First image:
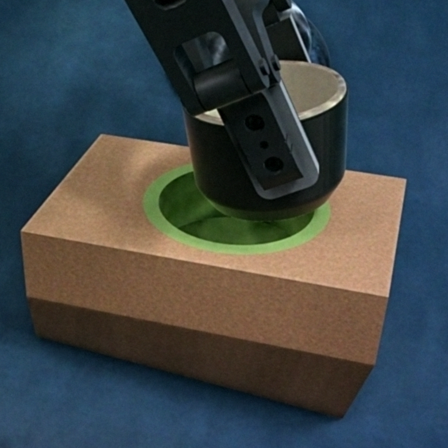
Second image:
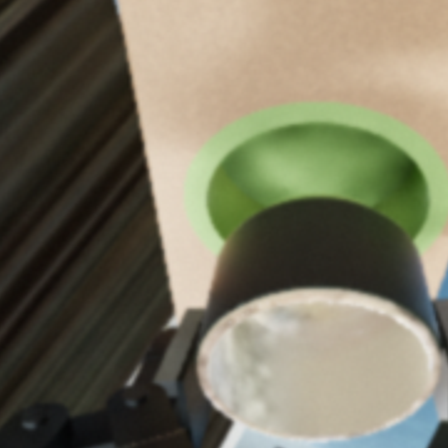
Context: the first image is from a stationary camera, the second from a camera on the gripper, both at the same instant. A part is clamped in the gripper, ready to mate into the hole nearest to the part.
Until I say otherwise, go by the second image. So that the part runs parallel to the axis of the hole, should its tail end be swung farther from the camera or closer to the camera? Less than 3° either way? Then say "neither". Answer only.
farther
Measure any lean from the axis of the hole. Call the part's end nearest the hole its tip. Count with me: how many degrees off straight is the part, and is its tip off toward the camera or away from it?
8.3 degrees, away from the camera.
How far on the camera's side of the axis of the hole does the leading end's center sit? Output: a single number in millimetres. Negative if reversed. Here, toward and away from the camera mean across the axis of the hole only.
-13.0
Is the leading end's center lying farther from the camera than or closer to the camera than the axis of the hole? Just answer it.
farther
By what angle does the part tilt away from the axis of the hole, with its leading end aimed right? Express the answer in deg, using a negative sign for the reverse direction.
0.1
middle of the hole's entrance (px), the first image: (236, 202)
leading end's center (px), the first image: (270, 191)
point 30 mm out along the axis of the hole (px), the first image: (241, 133)
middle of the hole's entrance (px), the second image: (319, 210)
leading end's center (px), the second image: (319, 259)
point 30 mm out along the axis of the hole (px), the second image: (319, 299)
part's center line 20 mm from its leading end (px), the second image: (320, 310)
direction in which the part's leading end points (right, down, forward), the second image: [-0.03, -0.70, 0.71]
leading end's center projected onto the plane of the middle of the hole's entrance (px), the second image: (319, 240)
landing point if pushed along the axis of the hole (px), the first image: (269, 206)
